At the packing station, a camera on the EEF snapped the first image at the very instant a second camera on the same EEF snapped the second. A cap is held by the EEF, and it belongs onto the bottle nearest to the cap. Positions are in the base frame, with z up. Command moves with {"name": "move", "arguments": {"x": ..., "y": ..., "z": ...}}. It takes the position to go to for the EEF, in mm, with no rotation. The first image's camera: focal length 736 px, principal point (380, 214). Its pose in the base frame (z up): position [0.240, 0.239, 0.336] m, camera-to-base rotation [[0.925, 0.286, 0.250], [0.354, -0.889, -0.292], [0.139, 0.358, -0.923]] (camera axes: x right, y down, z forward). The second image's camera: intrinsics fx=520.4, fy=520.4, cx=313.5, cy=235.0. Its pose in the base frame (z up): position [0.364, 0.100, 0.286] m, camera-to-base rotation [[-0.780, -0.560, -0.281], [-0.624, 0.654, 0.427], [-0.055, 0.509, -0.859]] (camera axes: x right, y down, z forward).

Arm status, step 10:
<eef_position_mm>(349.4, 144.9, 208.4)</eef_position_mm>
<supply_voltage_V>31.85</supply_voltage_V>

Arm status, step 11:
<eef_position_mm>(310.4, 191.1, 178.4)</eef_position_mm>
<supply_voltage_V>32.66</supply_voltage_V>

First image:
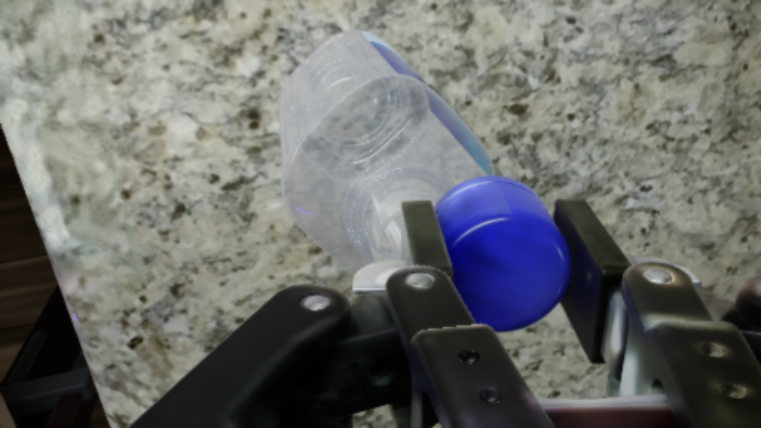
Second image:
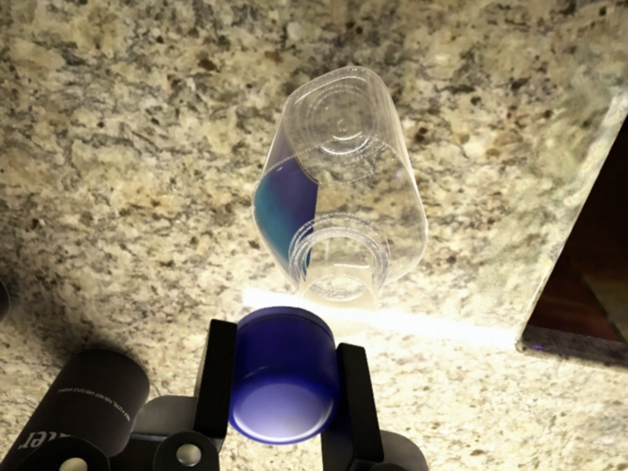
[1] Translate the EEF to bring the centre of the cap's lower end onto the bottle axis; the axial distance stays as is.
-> {"name": "move", "arguments": {"x": 300.6, "y": 177.9, "z": 178.4}}

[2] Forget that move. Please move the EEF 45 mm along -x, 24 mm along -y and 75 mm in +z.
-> {"name": "move", "arguments": {"x": 265.4, "y": 167.1, "z": 253.4}}
